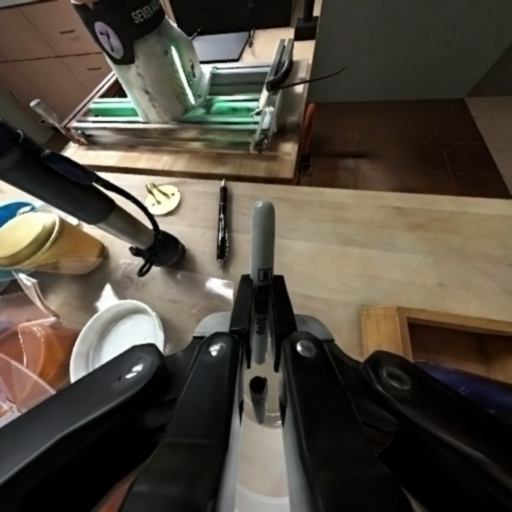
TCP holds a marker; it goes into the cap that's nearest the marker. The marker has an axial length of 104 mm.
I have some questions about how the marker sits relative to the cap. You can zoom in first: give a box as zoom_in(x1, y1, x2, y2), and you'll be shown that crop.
zoom_in(230, 300, 340, 410)
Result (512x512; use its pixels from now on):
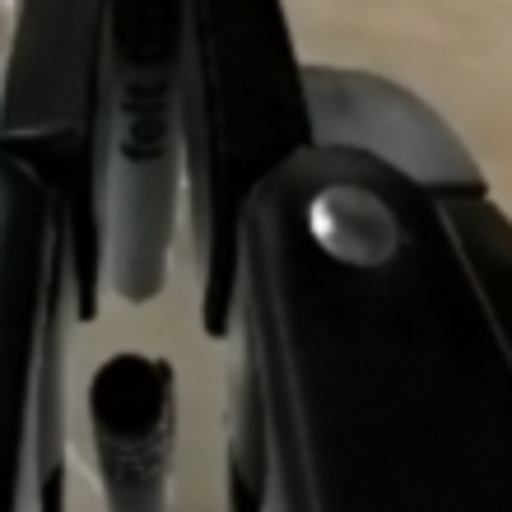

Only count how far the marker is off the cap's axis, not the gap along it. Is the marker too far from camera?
No

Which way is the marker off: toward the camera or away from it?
Toward the camera, 2.4 mm.

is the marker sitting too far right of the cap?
yes

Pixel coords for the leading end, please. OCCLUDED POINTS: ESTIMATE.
[136, 300]

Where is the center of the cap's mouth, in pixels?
[127, 393]

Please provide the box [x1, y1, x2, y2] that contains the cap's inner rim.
[93, 356, 160, 433]

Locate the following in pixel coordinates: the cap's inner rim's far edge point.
[123, 356]

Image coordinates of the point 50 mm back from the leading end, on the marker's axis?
[144, 23]

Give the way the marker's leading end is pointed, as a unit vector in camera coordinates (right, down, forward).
[-0.01, 0.92, 0.38]

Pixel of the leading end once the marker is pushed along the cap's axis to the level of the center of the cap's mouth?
[146, 408]

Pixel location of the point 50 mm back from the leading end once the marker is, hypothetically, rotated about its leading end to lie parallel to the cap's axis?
[112, 27]

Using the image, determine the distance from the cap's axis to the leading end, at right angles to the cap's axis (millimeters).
3.7 mm
